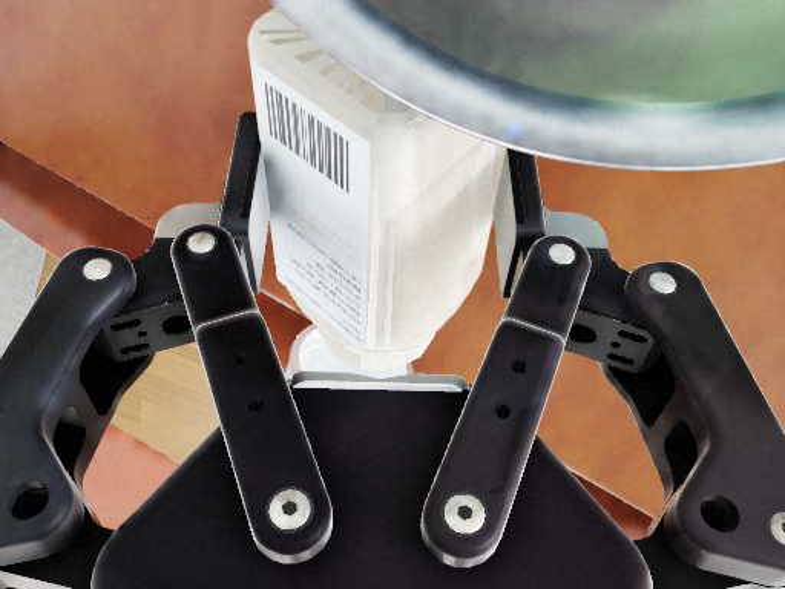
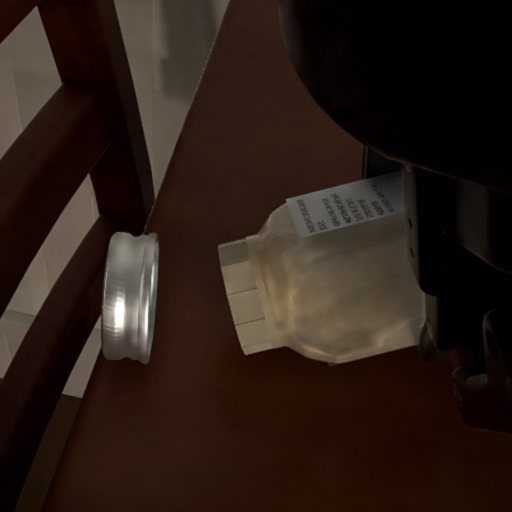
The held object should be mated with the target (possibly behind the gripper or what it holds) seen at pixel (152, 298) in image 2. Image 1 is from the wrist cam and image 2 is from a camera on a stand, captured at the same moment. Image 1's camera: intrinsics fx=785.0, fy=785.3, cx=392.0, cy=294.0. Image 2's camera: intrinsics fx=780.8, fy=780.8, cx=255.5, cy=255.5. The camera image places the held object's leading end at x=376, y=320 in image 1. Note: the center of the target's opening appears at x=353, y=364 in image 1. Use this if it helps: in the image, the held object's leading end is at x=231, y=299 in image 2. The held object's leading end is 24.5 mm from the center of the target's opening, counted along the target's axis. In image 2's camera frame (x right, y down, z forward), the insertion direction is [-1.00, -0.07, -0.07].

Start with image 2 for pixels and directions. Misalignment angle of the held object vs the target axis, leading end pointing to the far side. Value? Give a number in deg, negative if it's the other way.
6
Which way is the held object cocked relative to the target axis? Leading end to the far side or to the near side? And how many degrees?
6 deg to the far side
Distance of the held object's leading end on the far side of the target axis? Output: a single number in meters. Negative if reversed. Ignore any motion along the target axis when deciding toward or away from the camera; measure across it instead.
-0.004
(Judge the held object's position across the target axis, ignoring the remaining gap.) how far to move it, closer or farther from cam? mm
farther, 4 mm
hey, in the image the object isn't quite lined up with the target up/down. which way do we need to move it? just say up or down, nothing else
down
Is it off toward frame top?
Yes
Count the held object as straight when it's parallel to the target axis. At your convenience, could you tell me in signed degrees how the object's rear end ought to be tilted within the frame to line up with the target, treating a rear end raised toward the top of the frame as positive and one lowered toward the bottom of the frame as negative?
-18°
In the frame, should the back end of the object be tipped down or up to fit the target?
down
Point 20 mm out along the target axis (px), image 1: x=371, y=320
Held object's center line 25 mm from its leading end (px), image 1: x=379, y=267
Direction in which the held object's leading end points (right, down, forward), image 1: [-0.04, 0.60, 0.80]
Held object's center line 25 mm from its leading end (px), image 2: x=309, y=279
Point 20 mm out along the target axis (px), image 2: x=216, y=302
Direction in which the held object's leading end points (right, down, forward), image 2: [-0.97, 0.24, 0.01]
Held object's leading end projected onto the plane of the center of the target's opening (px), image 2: x=152, y=294
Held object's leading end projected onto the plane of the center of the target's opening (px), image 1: x=354, y=374
